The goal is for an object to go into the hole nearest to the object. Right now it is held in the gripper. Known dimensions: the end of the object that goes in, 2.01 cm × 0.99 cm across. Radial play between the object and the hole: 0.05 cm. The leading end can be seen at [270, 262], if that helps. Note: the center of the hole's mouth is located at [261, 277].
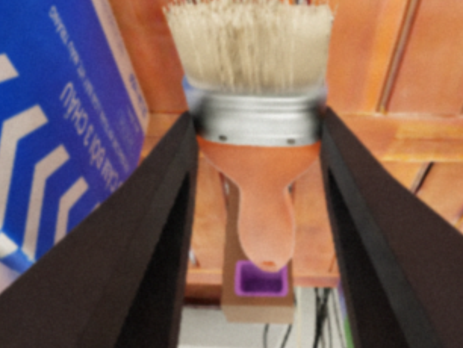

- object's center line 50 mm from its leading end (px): [266, 219]
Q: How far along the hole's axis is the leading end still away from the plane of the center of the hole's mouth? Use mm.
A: Can't tell exactly from nearly end-on: roughly 8 to 33 mm. A side view would help.
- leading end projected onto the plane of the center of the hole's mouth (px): [271, 277]
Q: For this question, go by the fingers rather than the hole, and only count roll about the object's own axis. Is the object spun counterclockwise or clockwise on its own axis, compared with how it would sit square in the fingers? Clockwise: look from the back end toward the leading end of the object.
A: clockwise
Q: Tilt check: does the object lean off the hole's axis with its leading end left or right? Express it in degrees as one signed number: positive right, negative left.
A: 0
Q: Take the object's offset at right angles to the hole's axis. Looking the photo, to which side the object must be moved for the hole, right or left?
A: Left
